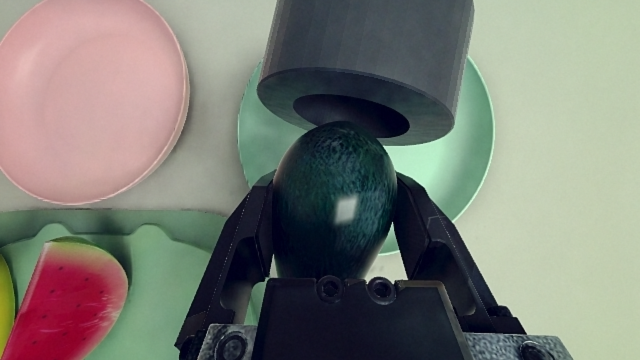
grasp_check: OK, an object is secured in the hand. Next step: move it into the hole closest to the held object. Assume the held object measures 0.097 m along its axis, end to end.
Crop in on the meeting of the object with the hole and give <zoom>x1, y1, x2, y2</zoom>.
<zoom>210, 30, 540, 360</zoom>
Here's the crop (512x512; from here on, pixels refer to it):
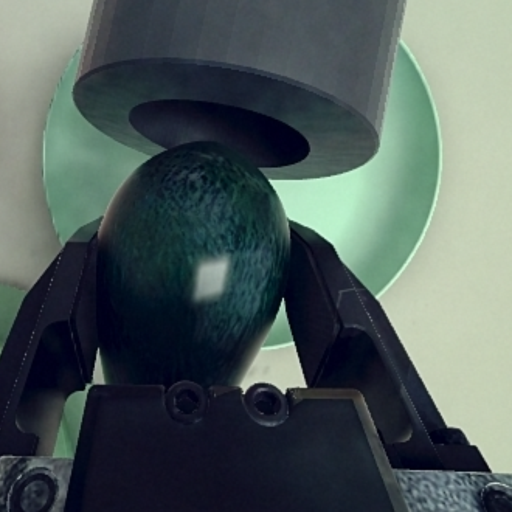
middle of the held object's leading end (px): (214, 143)
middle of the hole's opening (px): (216, 140)
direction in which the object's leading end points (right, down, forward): [0.21, -0.98, 0.05]
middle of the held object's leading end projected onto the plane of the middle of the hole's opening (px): (216, 134)

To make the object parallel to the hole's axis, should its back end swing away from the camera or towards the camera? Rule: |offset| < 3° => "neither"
neither

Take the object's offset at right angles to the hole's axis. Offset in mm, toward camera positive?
5 mm

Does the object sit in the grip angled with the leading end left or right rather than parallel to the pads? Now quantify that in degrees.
right, 11°
